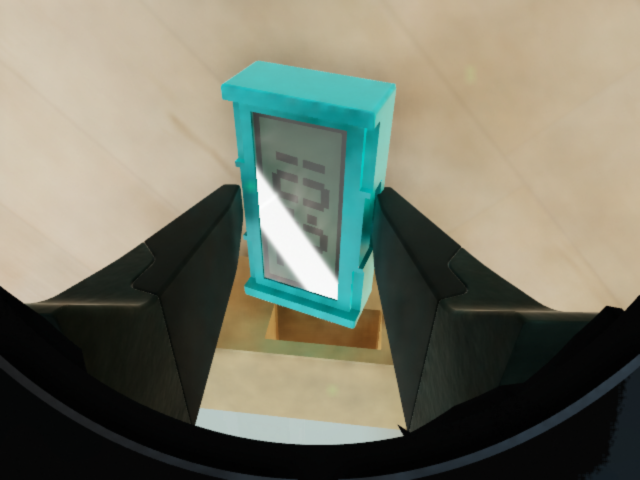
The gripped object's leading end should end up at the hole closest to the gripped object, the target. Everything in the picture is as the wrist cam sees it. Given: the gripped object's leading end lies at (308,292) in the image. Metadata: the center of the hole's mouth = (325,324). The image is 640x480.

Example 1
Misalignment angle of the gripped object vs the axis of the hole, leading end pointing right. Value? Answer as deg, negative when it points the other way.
0
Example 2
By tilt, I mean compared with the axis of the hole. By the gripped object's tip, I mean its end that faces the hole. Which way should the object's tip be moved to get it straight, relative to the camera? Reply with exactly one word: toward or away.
toward
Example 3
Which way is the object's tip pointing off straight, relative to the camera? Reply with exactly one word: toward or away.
away
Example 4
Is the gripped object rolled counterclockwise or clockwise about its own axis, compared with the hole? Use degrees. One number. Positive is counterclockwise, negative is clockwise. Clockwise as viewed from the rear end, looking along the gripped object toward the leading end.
-16
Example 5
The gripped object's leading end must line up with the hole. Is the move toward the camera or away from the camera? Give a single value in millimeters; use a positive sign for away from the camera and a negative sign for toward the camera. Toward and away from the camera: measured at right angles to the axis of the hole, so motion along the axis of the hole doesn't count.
0.4
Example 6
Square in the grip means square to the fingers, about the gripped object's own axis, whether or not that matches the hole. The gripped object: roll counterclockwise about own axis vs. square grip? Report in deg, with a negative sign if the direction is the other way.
-22
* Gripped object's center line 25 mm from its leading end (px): (309,224)
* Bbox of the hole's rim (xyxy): [264, 301, 381, 349]
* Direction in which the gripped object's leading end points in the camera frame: [-0.02, 0.77, 0.64]
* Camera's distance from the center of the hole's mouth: 14.9 cm
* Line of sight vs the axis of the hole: 46°
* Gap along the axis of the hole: 12.8 mm
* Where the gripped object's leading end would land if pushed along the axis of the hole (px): (308,324)
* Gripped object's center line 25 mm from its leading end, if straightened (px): (309,219)
